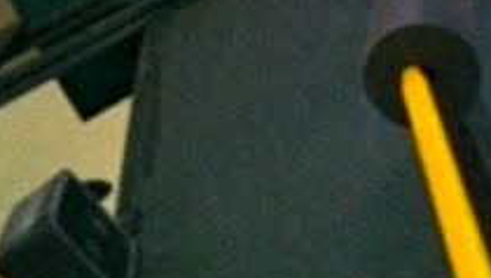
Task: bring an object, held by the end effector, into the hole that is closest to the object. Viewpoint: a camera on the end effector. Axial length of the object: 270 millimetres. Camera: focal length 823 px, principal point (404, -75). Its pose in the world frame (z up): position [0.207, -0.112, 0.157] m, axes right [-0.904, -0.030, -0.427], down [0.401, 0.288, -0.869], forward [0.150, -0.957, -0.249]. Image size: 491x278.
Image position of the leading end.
(409, 69)
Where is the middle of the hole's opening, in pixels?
(421, 77)
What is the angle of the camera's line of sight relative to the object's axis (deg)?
29 degrees
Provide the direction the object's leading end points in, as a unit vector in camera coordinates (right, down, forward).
[-0.14, -0.30, 0.94]
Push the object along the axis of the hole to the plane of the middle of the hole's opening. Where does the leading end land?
(409, 67)
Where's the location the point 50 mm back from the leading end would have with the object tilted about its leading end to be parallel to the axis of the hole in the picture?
(403, 180)
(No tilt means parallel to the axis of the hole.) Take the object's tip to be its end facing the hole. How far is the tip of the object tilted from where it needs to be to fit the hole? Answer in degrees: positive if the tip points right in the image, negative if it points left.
-10°
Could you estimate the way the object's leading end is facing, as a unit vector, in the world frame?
[0.15, -0.98, 0.09]
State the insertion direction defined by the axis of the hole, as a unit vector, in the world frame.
[0.00, -1.00, 0.00]
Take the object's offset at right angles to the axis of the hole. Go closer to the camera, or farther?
Farther.
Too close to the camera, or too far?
Too close.
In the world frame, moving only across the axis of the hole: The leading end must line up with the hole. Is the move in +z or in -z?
-z
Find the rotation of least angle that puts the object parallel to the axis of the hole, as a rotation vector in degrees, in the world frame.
[5, 0, -9]
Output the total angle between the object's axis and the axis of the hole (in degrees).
10 degrees
